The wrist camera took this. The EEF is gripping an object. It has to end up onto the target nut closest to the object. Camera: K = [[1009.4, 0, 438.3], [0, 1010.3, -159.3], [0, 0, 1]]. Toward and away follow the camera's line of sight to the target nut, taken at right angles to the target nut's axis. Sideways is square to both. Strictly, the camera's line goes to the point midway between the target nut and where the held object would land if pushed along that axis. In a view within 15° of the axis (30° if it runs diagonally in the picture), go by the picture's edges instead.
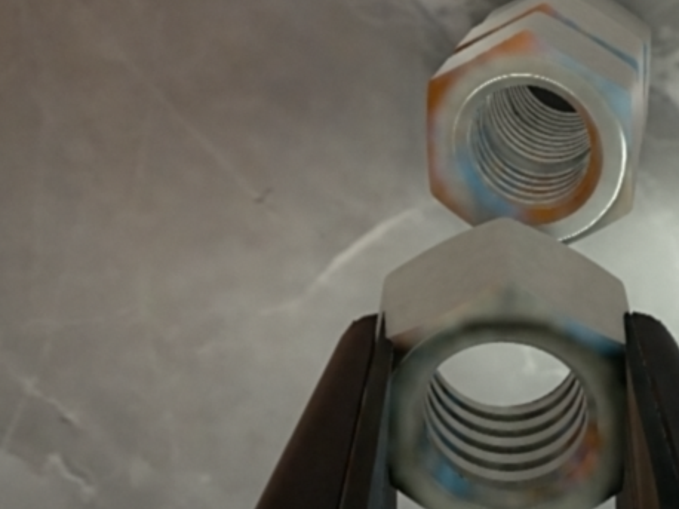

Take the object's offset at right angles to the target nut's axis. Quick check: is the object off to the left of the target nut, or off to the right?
It's off to the right.
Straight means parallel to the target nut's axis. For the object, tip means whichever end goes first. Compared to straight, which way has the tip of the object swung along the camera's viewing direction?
Toward the camera
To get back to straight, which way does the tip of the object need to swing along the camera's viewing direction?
Away from the camera
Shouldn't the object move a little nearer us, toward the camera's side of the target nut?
Yes
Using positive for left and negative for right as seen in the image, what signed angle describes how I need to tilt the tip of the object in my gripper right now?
-13.7°
